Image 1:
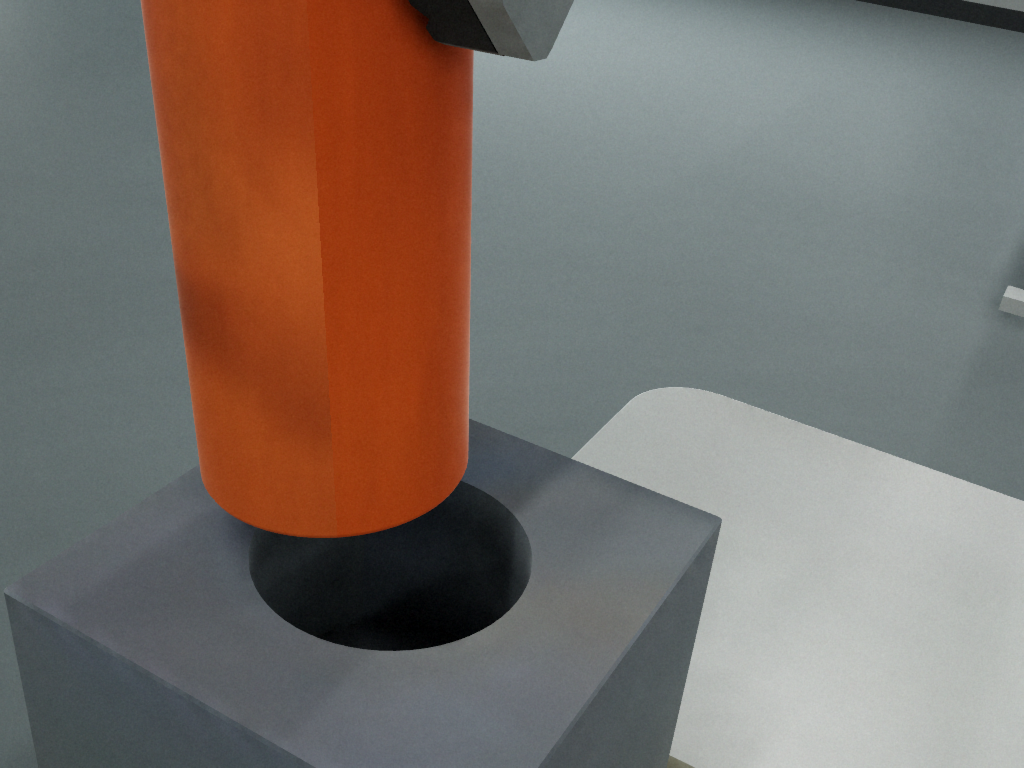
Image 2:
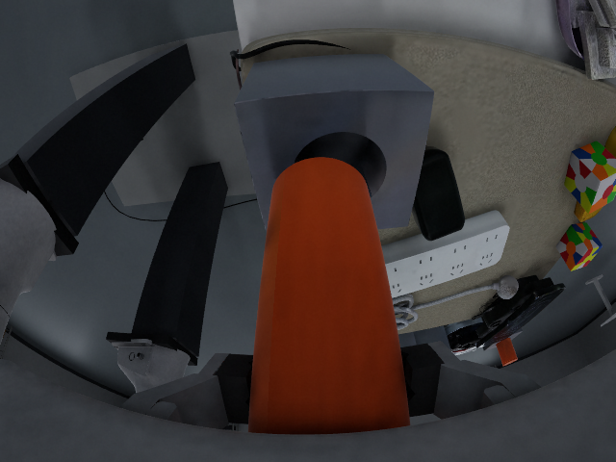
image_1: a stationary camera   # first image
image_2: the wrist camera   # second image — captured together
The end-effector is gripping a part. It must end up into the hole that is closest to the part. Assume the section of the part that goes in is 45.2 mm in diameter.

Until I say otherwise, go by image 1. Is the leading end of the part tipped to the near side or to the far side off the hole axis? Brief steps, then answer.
If it were straight, the part would be seen about 55° from end-on
It's seen about 57° from end-on
Its rear end leans 57 - 55 = 2° to the far side, so its leading end points to the near side
Answer: near side

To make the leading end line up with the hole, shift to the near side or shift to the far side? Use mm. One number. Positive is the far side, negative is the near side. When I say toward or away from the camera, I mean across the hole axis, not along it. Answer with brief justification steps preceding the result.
Image 1: leading end at [336, 459], hole at [392, 551]
Image 2: leading end at [320, 196], hole at [339, 174]
Let g be the gap along the axis, d the offset away from image 1's camera, and s the offset to the right in image 1
s ≈ -10.1 mm
In image 1 it looks 15.2 mm out along the axis: 0.77 g + 0.63 d + 0.02 s = 15.2
In image 2 it looks 7.8 mm out along the axis: 0.59 g - 0.74 d - 0.32 s = 7.8
Solving: g = 15.2 mm, d = 5.9 mm
Answer: -5.9

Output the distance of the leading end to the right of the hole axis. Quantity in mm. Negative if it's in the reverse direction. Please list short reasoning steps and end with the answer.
Leading end at [336, 459], hole at [392, 551]
Gap along the axis ≈ 15.0 mm
Pushed straight in, it lands at [335, 528]
Its miss has a component of 57.6 px left
Scale that way ≈ 5.69 px/mm
Offset = 57.6 / 5.69 = 10.1 mm
Answer: -10.1

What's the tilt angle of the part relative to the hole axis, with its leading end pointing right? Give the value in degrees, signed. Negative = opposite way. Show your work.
Leading end at [336, 459]
50 mm back along its center line: [321, 180]
If it were straight, that would be at [341, 184]
The difference has a component of 20.5 px left
At about 6.76 px/mm, that's 20.5 / 6.76 = 3.0 mm
Its rear end leans asin(3.0 / 50) = 3° that way, so its leading end points right
Answer: 3

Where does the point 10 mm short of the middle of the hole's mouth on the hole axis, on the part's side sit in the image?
[394, 505]

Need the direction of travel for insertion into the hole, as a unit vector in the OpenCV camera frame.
[-0.09, 0.86, 0.51]

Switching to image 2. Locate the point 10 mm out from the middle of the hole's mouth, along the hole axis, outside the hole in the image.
[343, 186]

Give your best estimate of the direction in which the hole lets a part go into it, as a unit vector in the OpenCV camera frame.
[-0.07, -0.72, 0.69]

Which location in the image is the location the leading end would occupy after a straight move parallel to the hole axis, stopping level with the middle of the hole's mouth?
[317, 178]
